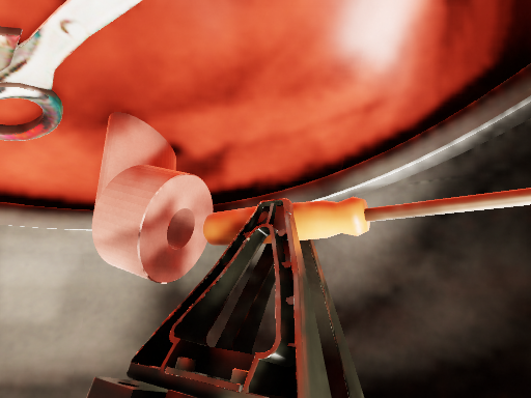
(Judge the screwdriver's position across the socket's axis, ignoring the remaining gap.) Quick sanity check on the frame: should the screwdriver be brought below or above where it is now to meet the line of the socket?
Below

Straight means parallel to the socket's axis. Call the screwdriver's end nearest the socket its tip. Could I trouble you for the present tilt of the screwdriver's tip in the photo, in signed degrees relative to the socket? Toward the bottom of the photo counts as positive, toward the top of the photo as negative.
+16°

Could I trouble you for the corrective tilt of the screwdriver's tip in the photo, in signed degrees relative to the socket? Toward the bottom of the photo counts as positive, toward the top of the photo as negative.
-16°

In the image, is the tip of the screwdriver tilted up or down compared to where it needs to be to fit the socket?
down

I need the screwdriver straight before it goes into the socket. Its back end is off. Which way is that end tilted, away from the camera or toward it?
Toward the camera.

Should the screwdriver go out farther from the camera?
No

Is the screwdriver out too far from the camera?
Yes
